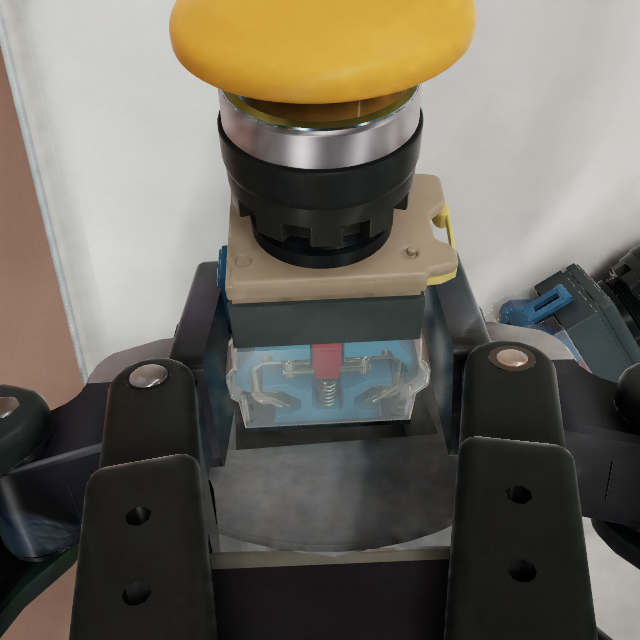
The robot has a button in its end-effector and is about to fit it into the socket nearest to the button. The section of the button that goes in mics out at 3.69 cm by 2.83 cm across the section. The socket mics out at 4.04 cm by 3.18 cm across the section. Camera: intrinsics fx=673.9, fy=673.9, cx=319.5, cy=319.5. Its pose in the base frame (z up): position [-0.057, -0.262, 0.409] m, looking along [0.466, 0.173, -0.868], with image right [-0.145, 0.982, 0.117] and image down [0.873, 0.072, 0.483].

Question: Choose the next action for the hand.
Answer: Swing the button's back end 18° away from the viewer, pivoting on its leading end. Roll it 4° anticlockwise, as seen from its back end. Then slide it straight in.
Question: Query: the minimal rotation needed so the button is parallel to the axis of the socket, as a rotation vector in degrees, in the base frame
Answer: [3, -18, -3]
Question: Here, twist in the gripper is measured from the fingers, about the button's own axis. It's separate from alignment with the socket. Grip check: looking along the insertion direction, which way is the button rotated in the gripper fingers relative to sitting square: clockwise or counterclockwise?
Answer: Counterclockwise
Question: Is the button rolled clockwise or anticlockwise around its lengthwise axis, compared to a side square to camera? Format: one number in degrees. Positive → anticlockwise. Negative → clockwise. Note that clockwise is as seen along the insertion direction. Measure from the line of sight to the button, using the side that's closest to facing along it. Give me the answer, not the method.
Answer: 3
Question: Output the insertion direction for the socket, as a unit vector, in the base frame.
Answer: [0.99, 0.15, 0.00]
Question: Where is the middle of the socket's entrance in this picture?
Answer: [325, 394]
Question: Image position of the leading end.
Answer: [324, 375]
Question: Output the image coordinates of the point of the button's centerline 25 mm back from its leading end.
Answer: [322, 290]
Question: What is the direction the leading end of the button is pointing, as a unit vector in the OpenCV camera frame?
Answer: [0.01, 0.68, 0.74]
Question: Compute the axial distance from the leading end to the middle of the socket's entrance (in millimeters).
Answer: 4.6
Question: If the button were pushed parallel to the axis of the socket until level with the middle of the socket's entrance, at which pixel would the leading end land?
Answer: [324, 393]
